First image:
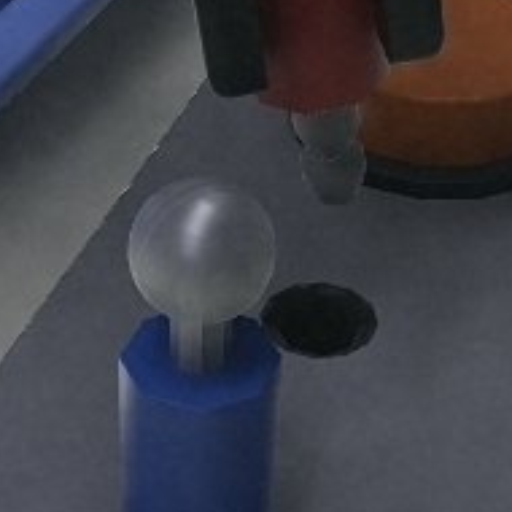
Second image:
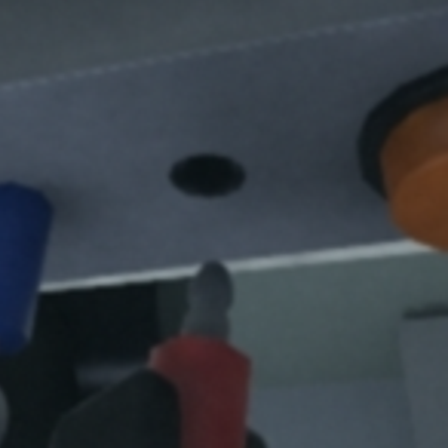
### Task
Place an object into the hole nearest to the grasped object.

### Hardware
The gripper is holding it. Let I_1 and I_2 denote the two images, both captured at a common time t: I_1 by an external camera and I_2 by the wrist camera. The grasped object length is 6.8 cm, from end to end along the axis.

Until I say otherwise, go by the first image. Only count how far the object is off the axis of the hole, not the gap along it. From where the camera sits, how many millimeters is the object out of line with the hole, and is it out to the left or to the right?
1 mm, to the right
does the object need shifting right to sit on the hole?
no
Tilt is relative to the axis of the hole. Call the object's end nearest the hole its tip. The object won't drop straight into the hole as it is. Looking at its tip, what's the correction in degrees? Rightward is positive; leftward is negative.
-9.7°
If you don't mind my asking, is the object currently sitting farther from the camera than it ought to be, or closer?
farther
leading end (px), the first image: (337, 195)
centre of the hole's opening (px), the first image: (318, 319)
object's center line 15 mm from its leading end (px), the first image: (322, 96)
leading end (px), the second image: (214, 268)
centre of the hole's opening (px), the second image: (207, 176)
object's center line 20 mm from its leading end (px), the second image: (200, 375)
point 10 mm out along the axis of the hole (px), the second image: (206, 221)
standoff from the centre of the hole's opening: 19 mm
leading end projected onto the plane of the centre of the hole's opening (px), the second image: (216, 178)
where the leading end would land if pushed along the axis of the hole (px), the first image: (330, 314)
